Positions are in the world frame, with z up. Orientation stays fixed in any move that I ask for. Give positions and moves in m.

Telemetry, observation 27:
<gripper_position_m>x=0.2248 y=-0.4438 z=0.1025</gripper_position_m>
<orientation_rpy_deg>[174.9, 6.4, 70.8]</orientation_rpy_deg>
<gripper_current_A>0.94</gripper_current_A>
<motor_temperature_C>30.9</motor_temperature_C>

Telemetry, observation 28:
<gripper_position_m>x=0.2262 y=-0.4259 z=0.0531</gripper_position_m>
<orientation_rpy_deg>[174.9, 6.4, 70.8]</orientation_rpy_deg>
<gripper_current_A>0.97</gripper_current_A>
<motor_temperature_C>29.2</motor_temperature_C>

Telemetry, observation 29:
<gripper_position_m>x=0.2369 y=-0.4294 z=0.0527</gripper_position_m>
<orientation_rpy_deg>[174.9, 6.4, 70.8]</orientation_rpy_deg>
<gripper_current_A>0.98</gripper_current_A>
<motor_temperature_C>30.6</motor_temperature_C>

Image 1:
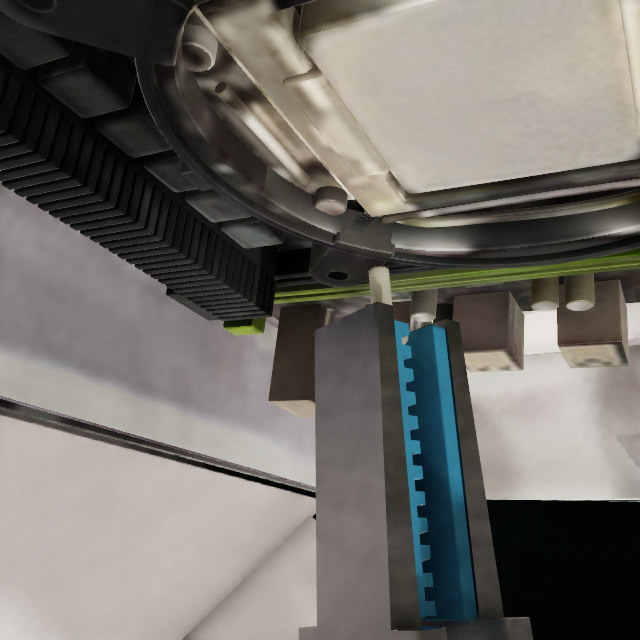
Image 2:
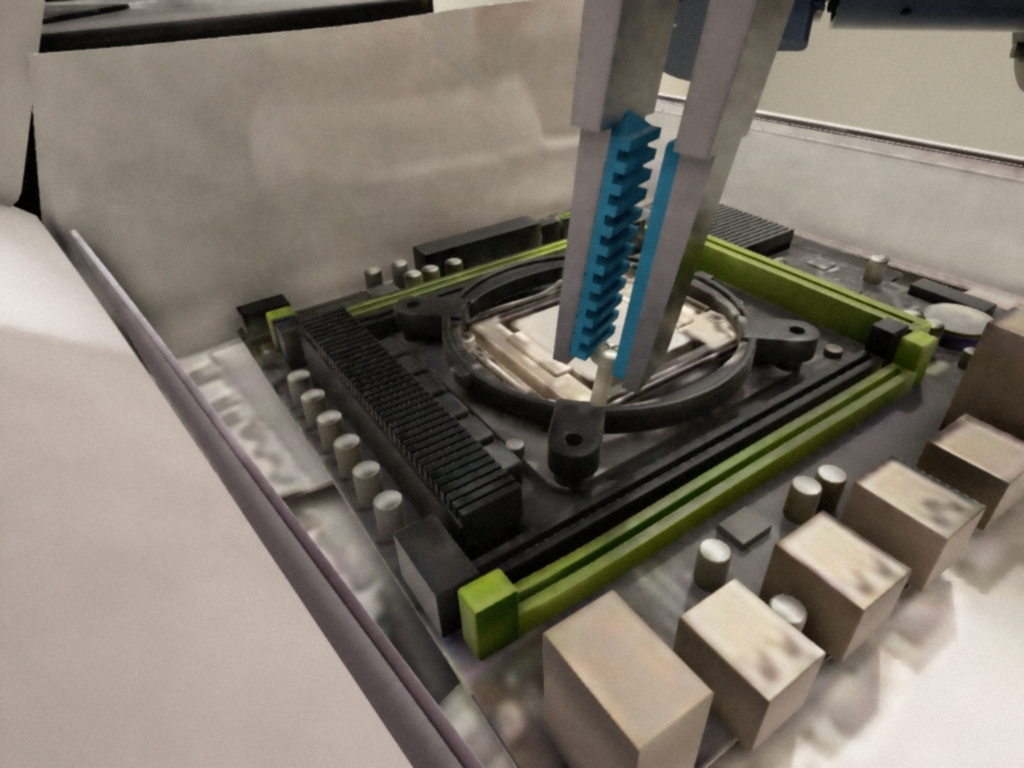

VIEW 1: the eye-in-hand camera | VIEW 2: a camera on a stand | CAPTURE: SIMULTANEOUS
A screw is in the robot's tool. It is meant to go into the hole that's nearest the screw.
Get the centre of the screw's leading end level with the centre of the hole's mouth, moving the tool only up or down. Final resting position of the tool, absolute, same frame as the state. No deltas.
x=0.2369 y=-0.4294 z=0.0508
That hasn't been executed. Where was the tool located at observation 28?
x=0.2262 y=-0.4259 z=0.0531
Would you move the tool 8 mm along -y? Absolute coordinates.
x=0.2369 y=-0.4374 z=0.0527
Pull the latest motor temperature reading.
30.6 C
